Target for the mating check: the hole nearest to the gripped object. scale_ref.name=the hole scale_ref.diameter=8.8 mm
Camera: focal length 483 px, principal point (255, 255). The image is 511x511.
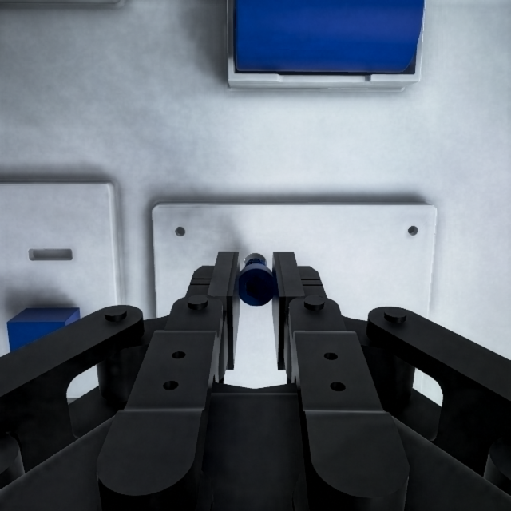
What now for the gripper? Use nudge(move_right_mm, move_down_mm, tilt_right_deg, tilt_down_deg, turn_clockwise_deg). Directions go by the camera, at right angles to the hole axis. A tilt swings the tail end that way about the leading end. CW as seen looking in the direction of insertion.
nudge(0.1, 0.4, 1, 2, 0)
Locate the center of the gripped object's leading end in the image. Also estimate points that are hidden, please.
(255, 268)
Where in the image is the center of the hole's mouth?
(255, 264)
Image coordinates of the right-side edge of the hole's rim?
(266, 264)
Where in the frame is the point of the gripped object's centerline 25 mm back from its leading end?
(256, 285)
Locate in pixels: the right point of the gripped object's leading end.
(266, 268)
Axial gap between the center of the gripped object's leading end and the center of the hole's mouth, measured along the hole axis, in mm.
Unclear from nearly end-on: probably 0 to 13 mm. A side view would help.
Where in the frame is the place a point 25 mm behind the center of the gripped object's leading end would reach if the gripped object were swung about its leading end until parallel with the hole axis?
(257, 287)
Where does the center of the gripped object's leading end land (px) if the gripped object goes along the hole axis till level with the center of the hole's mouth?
(254, 263)
